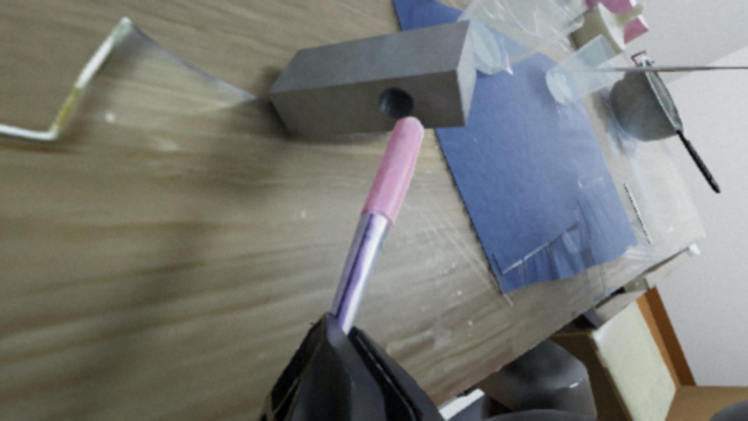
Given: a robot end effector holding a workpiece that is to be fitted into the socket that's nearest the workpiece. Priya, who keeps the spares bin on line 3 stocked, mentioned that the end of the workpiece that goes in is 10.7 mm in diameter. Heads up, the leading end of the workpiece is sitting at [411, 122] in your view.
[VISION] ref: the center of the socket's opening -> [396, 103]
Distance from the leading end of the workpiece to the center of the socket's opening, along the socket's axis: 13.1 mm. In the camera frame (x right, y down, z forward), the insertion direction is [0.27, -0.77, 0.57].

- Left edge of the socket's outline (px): [378, 97]
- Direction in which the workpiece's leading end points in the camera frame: [0.29, -0.78, 0.55]

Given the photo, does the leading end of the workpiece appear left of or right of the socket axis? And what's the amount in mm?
8 mm right

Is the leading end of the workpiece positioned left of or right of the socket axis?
Right

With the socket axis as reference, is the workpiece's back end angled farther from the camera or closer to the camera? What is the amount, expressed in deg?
1 deg farther

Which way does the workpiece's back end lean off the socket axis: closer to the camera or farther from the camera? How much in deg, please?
1 deg farther
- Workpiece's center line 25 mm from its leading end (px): [393, 174]
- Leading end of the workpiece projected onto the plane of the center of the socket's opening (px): [419, 100]
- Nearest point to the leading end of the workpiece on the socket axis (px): [387, 125]

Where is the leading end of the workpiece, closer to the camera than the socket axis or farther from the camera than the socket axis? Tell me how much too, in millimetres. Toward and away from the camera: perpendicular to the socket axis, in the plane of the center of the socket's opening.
5 mm closer
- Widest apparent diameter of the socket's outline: 36 px
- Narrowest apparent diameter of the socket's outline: 29 px

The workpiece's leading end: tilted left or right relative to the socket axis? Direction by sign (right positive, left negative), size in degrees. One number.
1
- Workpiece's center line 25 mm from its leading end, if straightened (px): [394, 173]
